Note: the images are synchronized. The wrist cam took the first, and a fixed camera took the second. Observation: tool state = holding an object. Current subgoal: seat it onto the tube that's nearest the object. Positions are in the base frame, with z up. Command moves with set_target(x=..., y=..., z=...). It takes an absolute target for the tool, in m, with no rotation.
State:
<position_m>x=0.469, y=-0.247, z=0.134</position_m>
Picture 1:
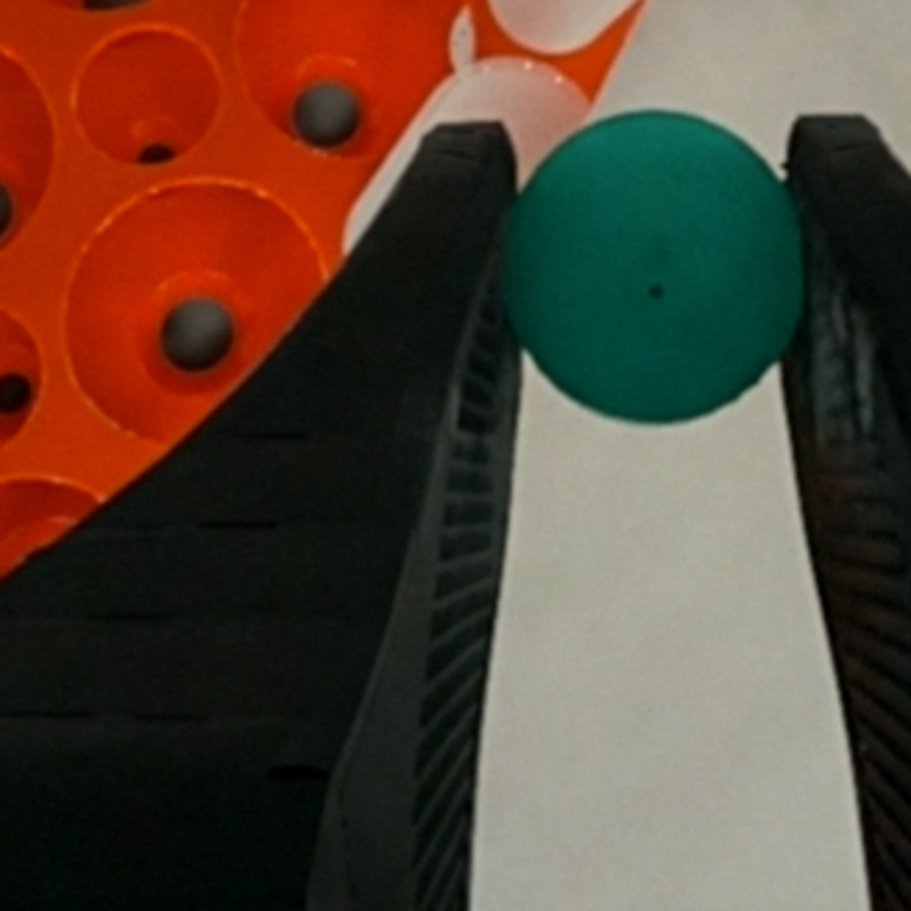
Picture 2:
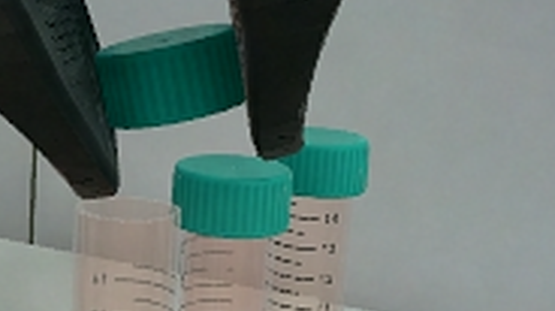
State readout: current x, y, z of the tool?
x=0.469, y=-0.247, z=0.134
